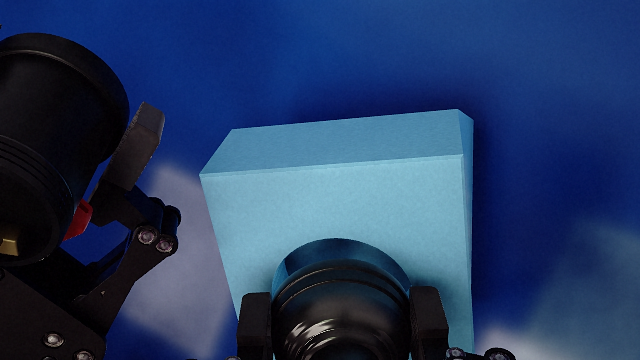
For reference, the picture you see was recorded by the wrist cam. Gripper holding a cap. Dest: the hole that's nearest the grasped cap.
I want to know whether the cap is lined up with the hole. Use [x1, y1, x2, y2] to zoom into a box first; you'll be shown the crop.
[240, 110, 490, 360]
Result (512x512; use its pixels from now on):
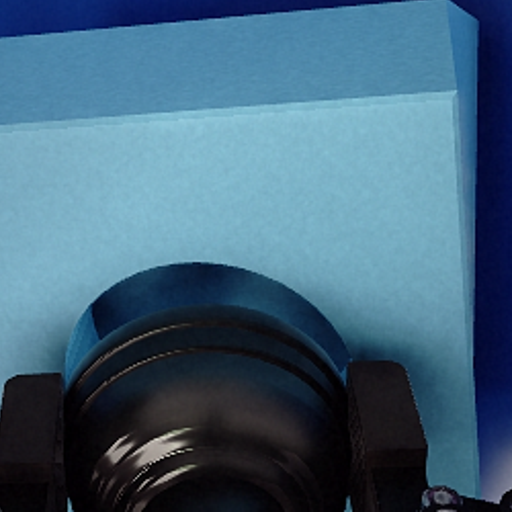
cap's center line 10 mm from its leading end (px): x=207, y=470
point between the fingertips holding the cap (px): x=207, y=438
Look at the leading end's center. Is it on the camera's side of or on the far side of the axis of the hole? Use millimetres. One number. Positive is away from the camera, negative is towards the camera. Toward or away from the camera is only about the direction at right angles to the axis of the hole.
0.1
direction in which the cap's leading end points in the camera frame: [-0.02, -0.45, 0.89]
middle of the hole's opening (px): x=208, y=386
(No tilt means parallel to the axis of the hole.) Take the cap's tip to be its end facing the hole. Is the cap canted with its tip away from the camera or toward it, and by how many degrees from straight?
Tip away from the camera, 2°
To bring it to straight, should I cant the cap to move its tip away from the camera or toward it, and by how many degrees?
Tip toward the camera, 2°
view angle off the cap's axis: 39 deg
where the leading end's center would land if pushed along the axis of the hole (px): x=210, y=388
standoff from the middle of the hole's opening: 7.8 mm
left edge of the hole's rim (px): x=65, y=357
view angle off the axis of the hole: 39 deg
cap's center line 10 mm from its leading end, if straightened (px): x=194, y=470
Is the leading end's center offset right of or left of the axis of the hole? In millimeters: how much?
0.3 mm right
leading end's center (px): x=204, y=422
